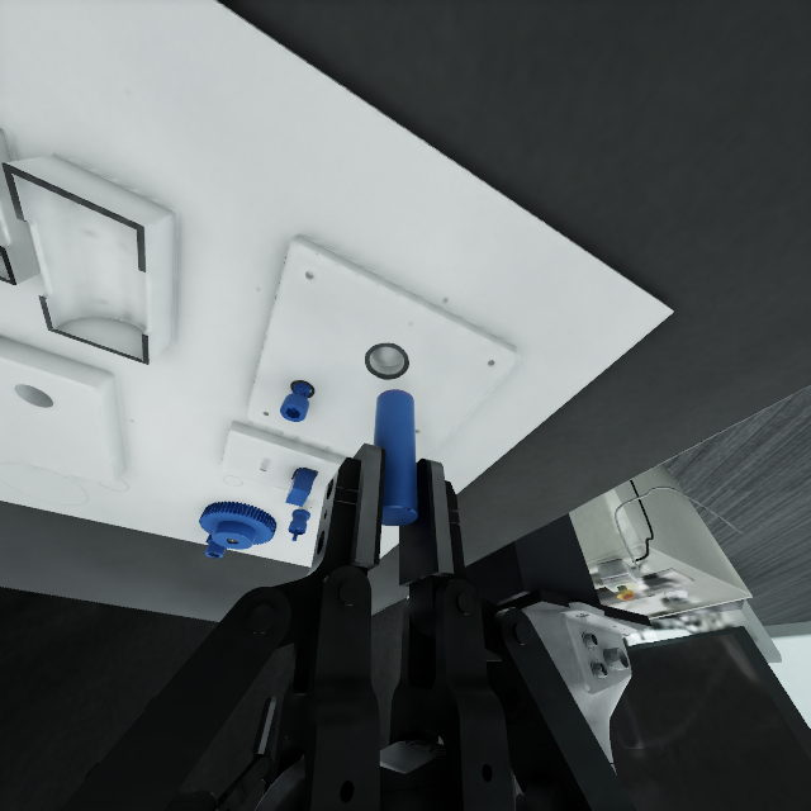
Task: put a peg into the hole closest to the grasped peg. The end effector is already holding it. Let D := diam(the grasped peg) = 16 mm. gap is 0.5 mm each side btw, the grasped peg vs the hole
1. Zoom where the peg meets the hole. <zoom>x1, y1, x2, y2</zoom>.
<zoom>260, 300, 520, 560</zoom>
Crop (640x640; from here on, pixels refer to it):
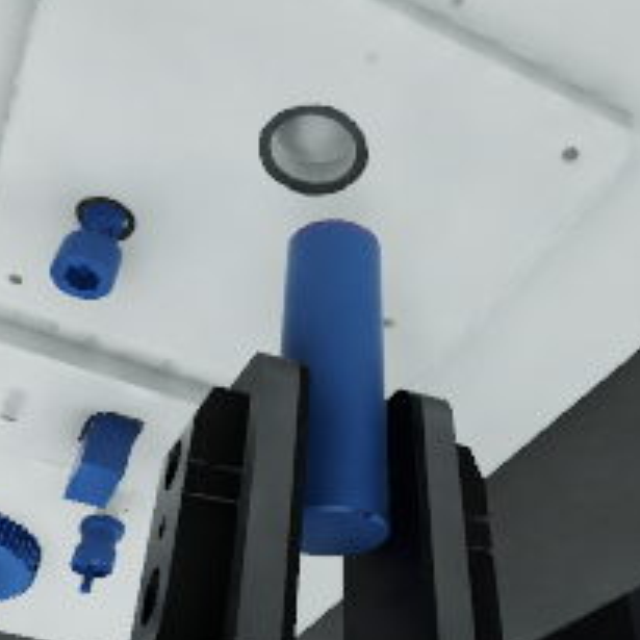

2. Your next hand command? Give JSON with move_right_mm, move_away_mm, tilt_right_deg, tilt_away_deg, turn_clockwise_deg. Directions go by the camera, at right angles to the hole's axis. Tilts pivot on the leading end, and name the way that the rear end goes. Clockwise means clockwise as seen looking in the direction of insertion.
{"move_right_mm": -5.7, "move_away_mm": 2.0, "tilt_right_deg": -3, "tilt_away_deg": -5, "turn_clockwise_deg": 0}
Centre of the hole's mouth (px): (313, 151)
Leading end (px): (334, 249)
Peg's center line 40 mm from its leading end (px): (329, 466)
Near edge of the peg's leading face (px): (338, 217)
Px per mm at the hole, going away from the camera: 4.1
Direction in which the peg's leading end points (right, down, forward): [0.00, -0.76, 0.65]
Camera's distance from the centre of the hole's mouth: 16.3 cm
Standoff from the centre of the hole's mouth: 29.9 mm
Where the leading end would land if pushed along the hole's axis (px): (342, 146)
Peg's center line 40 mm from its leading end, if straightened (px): (317, 451)
